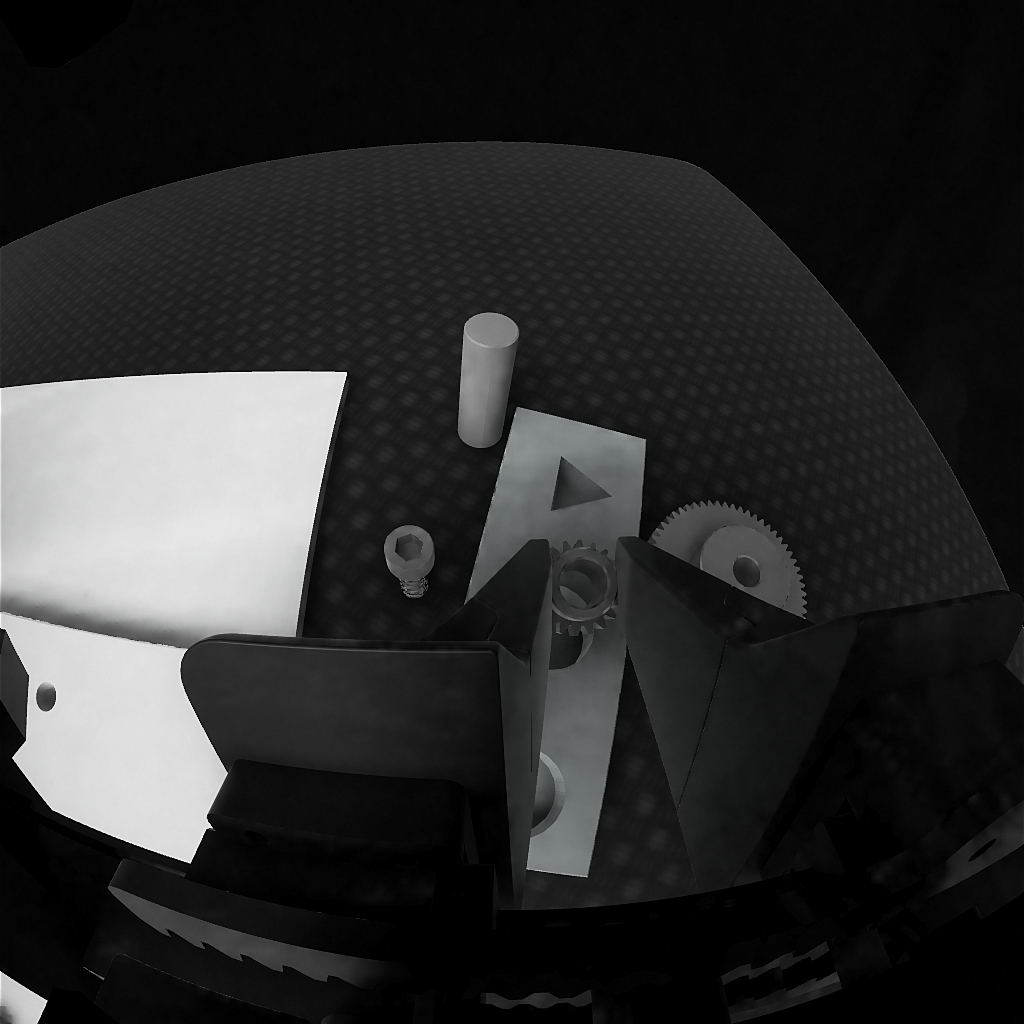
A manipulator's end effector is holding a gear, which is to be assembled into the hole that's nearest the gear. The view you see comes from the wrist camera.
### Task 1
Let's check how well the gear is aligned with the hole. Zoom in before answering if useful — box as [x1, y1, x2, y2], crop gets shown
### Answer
[480, 520, 670, 710]
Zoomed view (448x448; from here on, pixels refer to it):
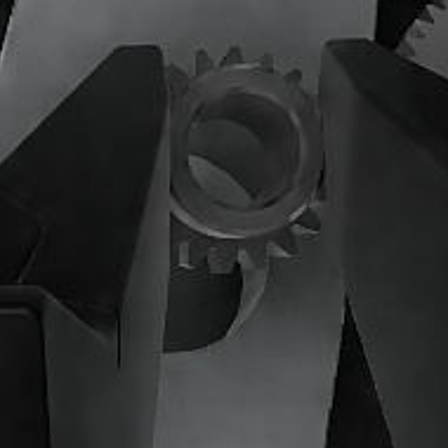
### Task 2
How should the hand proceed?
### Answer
Swing the gear's back end 7.0° to the right and 15.6° toward the top of the picture, pivoting on its lower end. Move the gear 4 mm to the left and 6 mm toward the bottom of the picture. Then slide it straight in.
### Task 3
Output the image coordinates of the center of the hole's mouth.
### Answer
[166, 249]
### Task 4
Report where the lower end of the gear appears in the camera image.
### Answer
[219, 167]
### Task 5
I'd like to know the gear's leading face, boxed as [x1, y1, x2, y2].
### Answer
[114, 63, 323, 272]
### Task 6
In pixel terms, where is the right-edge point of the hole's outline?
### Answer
[269, 250]
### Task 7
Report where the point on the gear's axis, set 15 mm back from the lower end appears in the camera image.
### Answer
[237, 154]
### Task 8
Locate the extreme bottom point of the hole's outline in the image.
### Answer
[168, 353]
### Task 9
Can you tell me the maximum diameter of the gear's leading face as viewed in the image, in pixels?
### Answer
210 px
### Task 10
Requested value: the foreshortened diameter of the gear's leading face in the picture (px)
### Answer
206 px
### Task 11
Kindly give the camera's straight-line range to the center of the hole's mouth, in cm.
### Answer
13.6 cm
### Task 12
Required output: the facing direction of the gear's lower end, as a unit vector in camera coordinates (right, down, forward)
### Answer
[0.01, 0.23, 0.97]
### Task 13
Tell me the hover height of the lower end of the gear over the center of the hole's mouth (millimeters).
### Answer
10 mm
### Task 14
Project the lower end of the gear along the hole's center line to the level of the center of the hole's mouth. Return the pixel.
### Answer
[199, 198]
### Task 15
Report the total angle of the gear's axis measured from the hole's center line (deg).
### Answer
17.2°
